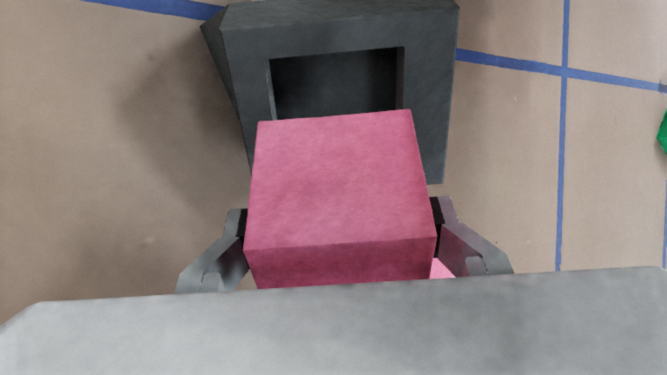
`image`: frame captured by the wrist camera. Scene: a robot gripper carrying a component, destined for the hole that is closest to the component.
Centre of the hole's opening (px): (337, 116)
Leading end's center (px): (336, 166)
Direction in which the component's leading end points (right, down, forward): [-0.04, -0.76, 0.65]
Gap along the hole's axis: 0.0345 m
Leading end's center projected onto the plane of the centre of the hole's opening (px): (332, 125)
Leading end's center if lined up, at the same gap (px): (342, 156)
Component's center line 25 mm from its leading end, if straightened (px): (340, 204)
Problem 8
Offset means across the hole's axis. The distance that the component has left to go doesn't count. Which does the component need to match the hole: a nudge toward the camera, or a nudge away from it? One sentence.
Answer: It needs a nudge toward the camera.
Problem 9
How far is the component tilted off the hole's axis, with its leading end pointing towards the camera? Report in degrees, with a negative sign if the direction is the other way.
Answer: 12
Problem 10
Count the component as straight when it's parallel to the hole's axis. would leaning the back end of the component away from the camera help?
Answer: no
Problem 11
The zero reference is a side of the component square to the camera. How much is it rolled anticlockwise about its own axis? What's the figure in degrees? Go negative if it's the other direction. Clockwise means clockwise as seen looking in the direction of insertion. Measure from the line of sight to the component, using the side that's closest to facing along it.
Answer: 1
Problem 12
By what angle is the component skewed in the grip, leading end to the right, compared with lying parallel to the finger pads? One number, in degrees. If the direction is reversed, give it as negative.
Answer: 0
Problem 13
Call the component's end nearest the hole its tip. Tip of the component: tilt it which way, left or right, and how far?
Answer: 2° to the left
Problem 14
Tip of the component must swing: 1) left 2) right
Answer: 1
